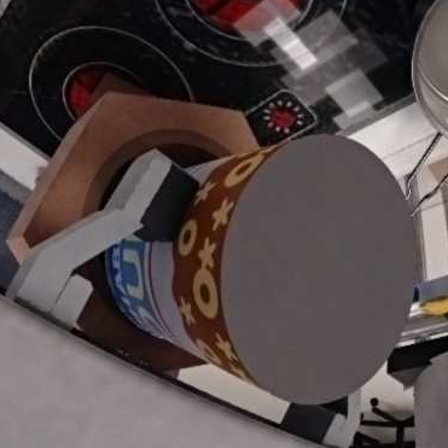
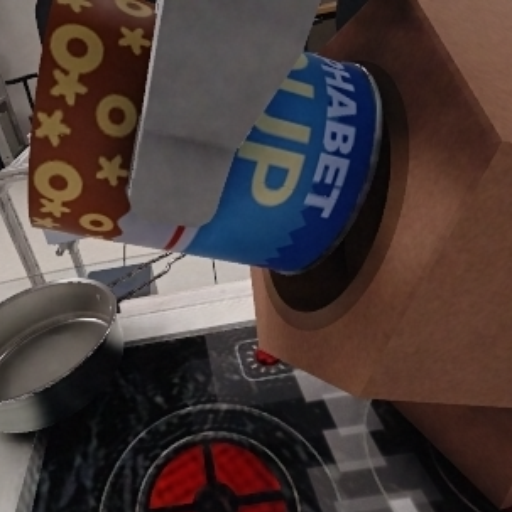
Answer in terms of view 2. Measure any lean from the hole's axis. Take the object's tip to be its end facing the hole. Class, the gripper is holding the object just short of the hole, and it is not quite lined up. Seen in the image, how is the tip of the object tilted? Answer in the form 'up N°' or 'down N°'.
down 4°
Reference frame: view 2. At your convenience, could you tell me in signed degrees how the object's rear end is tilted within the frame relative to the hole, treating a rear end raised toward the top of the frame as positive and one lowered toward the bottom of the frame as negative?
+4°
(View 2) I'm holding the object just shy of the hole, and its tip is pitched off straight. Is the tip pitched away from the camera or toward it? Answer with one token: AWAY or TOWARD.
AWAY
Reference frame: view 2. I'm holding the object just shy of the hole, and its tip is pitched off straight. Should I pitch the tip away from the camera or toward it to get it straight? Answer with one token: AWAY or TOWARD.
TOWARD
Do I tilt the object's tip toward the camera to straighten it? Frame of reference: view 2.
Yes.
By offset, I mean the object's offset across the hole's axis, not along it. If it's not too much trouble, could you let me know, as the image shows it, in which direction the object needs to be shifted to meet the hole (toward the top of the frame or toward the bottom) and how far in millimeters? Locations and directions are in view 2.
Toward the bottom of the frame, 8 mm
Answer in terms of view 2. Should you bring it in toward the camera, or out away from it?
In toward the camera
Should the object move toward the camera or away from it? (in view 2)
toward
